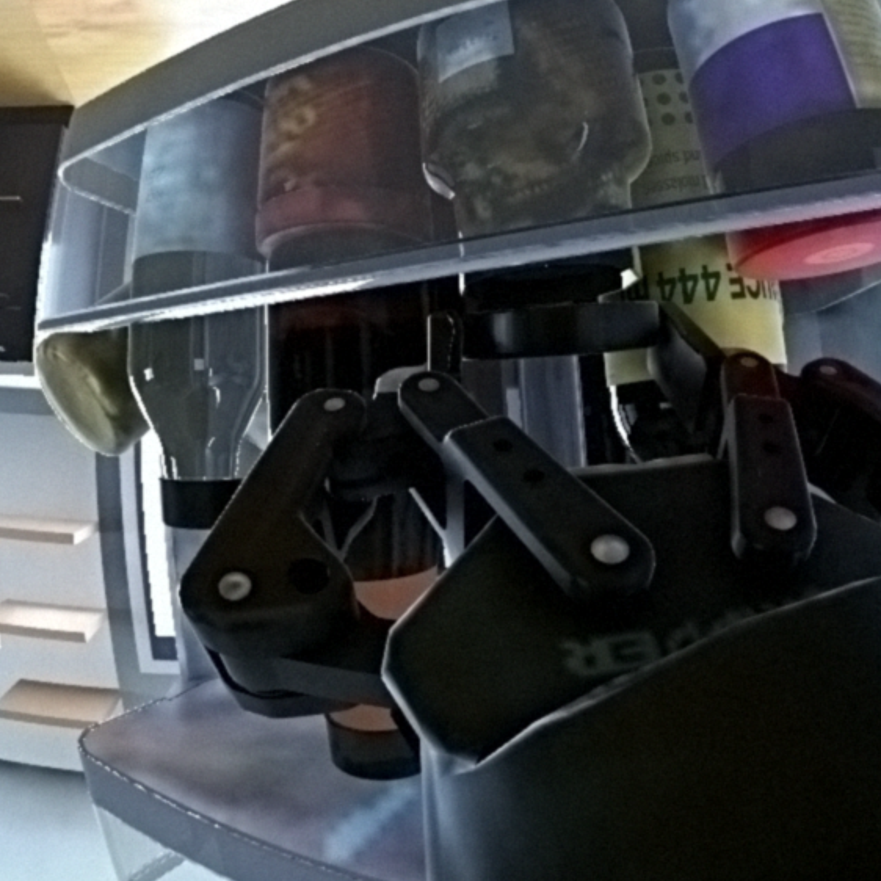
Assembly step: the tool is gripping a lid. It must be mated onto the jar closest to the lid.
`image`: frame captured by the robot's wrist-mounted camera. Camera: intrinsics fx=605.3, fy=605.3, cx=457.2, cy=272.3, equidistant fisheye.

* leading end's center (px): (552, 310)
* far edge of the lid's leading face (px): (553, 314)
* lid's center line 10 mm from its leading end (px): (555, 346)
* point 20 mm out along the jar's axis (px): (556, 358)
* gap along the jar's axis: 7 mm
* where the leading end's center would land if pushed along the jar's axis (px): (550, 286)
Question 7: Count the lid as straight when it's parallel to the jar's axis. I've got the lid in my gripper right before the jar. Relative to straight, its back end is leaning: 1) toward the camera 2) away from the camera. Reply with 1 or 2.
2
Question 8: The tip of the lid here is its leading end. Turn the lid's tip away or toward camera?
away
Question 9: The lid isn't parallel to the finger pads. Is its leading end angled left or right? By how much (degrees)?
left, 1°
